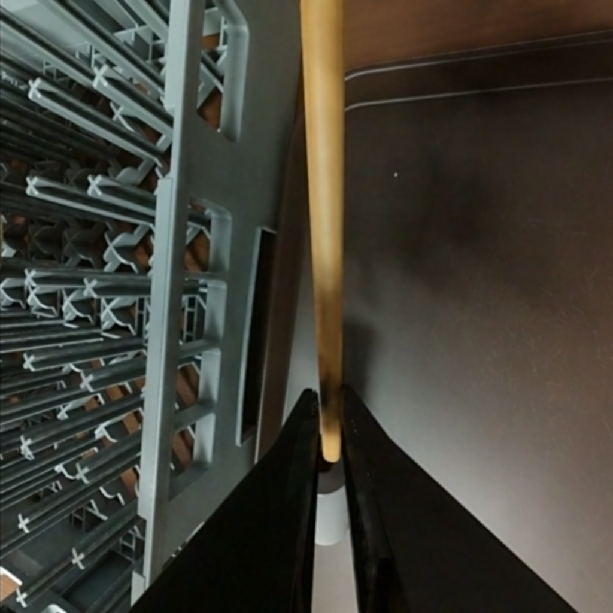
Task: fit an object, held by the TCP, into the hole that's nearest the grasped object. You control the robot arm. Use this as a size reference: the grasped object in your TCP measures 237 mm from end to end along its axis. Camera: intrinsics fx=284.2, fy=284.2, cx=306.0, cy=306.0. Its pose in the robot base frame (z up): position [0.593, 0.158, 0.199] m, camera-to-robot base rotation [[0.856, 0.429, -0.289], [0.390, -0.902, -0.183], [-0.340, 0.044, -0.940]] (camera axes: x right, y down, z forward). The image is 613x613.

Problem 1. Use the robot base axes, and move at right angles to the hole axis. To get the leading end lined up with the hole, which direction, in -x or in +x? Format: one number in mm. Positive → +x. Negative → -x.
-5

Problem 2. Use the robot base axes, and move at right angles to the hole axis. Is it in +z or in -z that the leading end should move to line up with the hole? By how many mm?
1 mm -z

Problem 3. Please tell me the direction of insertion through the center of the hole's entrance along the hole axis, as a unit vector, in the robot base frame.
[0.26, -0.83, -0.49]

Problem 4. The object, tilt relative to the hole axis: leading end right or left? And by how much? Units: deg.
0 degrees

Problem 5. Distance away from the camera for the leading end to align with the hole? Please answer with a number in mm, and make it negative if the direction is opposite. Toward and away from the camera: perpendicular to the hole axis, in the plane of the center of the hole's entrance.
3

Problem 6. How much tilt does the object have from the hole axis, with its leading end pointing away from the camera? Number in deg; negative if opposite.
0

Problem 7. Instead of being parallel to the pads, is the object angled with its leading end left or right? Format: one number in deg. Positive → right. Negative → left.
1

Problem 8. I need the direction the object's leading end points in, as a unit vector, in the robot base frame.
[0.26, -0.84, -0.49]

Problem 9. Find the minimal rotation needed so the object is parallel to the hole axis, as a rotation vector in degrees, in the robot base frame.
[0, 0, 0]

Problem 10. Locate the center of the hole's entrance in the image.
[321, 461]

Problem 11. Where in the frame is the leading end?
[331, 454]

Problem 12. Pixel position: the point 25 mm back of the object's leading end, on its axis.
[331, 416]

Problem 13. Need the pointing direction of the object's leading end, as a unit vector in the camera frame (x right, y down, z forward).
[0.06, 0.84, 0.54]

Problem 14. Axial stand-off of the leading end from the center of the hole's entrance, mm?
11 mm

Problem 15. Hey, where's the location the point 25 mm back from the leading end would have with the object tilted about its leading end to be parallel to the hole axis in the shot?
[330, 416]

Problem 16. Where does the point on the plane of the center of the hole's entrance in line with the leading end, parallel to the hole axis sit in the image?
[332, 468]
